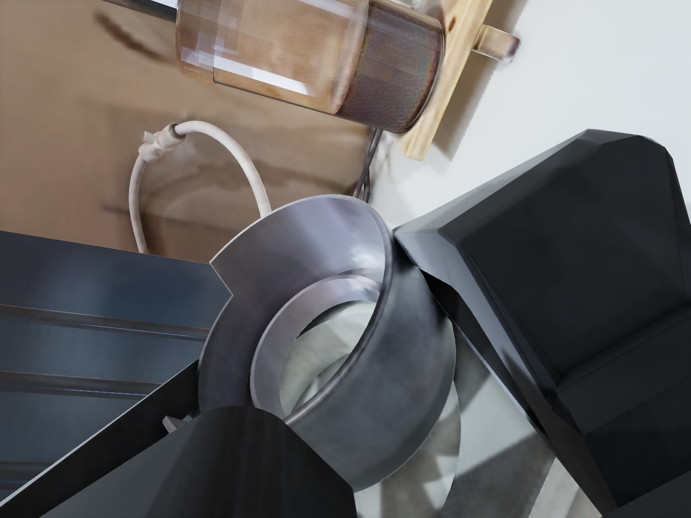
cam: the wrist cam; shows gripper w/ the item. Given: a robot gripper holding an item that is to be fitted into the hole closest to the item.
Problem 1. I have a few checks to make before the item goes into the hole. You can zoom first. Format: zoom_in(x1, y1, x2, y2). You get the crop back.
zoom_in(110, 98, 530, 518)
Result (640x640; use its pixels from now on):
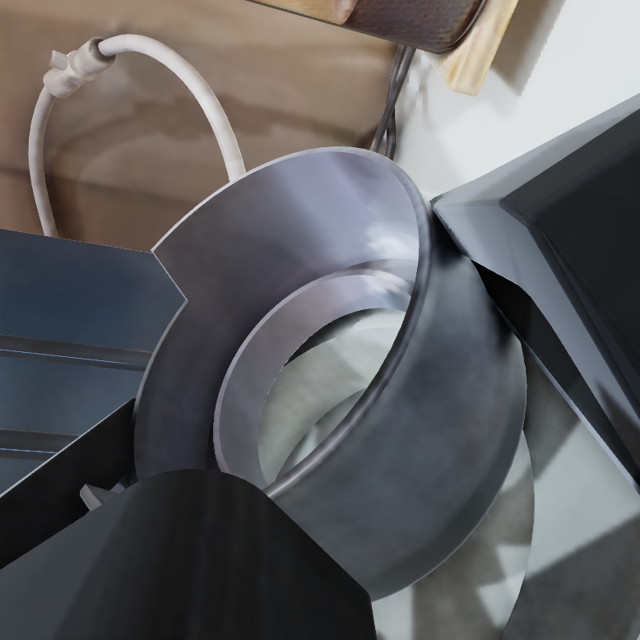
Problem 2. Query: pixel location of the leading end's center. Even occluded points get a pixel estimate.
(350, 405)
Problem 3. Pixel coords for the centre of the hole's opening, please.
(338, 499)
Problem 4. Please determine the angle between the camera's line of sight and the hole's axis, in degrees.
37°
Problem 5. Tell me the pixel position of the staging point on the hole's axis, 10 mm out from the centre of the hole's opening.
(309, 480)
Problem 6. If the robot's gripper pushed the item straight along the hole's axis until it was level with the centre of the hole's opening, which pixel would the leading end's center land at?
(362, 414)
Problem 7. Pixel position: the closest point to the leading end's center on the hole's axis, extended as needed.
(325, 491)
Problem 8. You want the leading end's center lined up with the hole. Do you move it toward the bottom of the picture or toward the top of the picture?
down
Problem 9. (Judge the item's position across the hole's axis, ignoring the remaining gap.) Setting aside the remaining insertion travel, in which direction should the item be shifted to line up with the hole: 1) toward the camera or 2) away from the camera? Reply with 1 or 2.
1
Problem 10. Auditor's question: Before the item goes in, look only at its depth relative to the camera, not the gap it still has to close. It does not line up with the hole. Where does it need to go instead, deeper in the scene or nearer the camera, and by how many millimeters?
Nearer the camera, 6.6 mm
